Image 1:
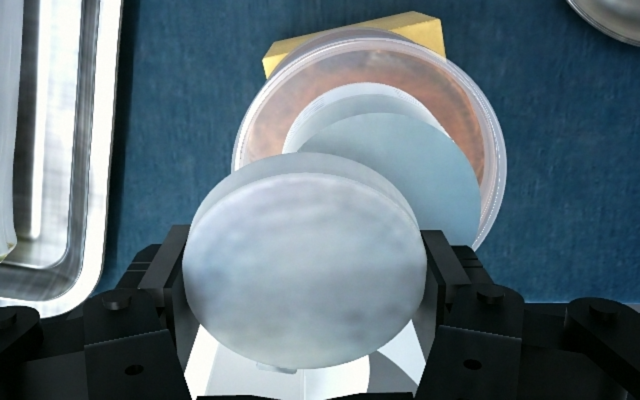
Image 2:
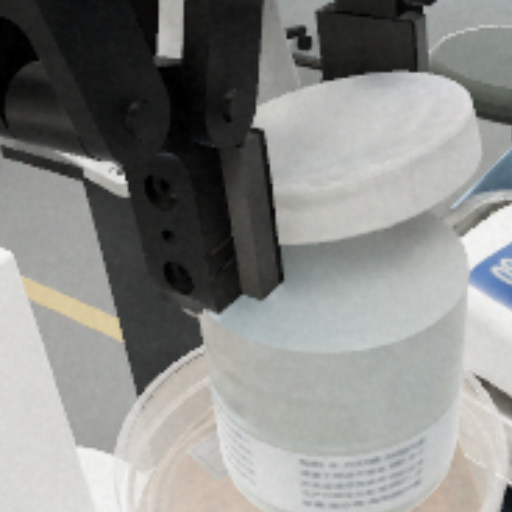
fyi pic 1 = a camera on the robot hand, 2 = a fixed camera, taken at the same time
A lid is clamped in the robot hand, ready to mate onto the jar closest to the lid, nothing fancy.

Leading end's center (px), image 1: (305, 254)
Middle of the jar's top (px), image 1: (377, 215)
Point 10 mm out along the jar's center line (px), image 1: (381, 231)
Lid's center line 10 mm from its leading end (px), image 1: (305, 282)
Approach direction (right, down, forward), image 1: [-0.01, -0.33, 0.94]
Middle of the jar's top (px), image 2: (330, 260)
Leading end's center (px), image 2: (344, 174)
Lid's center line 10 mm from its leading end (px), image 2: (329, 124)
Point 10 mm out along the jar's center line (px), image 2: (326, 210)
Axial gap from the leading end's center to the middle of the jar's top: 7 mm
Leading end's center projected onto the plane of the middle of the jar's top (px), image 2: (346, 207)
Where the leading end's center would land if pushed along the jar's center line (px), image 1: (305, 242)

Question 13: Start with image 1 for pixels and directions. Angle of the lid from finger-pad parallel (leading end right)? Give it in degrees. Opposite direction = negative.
-0.4

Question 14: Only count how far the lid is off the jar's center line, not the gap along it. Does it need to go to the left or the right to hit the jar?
right

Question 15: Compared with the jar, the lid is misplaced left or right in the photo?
Left

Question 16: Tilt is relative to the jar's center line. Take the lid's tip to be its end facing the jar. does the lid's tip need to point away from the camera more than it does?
yes

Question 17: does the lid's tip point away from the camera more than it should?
no

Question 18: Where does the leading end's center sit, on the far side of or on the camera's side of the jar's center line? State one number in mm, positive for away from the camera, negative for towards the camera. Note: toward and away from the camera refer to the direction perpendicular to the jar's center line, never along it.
+5
